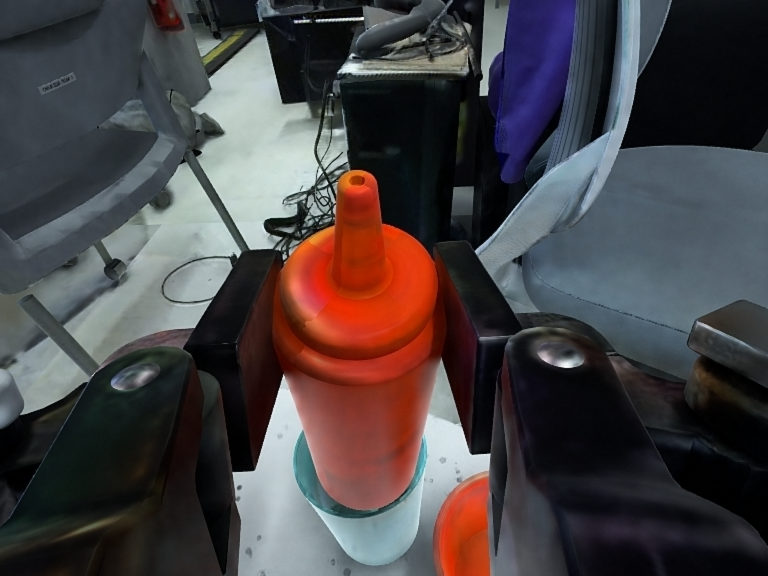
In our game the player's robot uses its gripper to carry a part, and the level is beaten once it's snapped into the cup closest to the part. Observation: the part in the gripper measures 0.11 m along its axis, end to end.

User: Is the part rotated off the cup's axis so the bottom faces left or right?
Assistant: Left
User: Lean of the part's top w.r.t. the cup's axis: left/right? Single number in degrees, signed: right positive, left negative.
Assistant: 4
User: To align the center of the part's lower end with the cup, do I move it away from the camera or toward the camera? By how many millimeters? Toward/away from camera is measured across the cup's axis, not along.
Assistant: Away, 8.1 mm
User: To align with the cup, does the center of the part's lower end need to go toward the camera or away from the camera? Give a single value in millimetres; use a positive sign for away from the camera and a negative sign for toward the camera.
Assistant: 8.1
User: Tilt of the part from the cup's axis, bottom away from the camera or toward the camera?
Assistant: Away
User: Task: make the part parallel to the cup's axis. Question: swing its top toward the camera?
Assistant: No
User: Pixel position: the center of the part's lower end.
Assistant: (366, 454)
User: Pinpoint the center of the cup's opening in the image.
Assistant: (359, 449)
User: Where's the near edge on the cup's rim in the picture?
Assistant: (374, 513)
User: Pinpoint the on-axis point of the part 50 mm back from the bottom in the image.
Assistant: (368, 398)
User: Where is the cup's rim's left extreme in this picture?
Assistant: (296, 467)
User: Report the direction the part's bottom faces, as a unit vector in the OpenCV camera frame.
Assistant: [-0.04, 0.58, 0.81]
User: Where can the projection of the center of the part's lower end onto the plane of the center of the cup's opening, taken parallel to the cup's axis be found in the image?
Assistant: (369, 469)
